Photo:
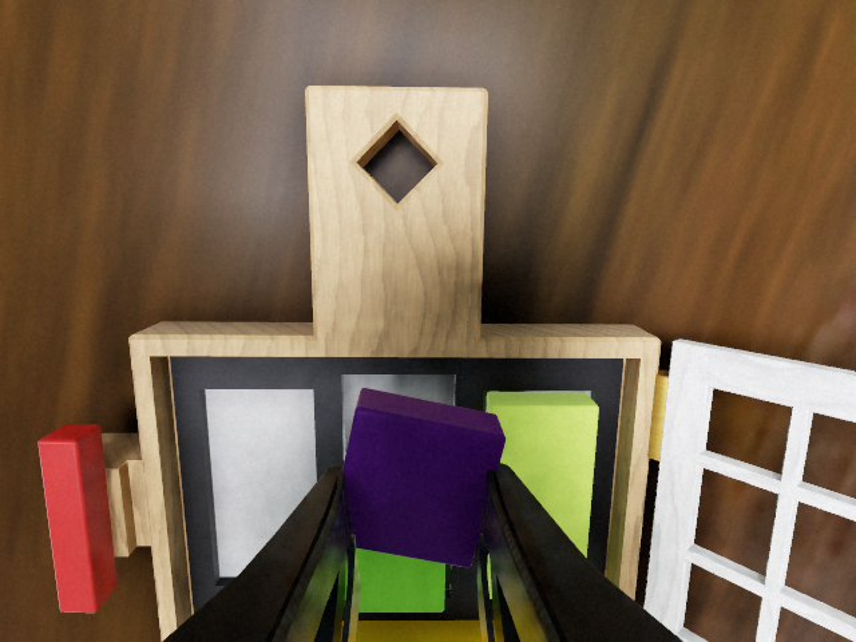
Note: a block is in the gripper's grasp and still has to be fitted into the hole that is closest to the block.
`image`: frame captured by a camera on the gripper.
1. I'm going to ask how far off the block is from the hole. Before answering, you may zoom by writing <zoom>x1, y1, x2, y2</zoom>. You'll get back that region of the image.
<zoom>180, 262, 560, 642</zoom>
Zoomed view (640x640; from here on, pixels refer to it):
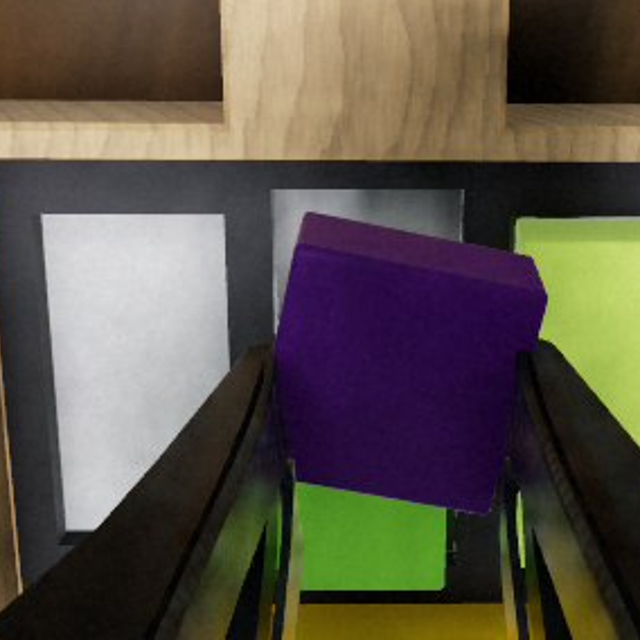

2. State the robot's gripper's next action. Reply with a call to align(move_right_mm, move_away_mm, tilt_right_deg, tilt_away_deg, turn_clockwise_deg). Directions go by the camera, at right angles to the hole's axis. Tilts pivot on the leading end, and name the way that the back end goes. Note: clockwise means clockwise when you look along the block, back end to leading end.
align(-4.2, 7.6, -1, -1, -12)

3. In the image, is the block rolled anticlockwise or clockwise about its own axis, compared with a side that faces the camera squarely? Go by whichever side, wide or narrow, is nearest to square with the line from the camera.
clockwise

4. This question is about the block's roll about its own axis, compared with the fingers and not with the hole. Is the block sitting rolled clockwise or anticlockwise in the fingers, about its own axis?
clockwise

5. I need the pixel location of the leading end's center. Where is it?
(395, 337)

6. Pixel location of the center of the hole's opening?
(367, 279)

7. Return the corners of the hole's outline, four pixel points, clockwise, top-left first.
(270, 188), (464, 189), (460, 366), (274, 366)

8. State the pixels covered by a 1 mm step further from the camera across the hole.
6.0

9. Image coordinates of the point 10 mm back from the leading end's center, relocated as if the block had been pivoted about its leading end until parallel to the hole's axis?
(394, 381)

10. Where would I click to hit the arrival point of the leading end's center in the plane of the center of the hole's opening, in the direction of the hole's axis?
(396, 235)
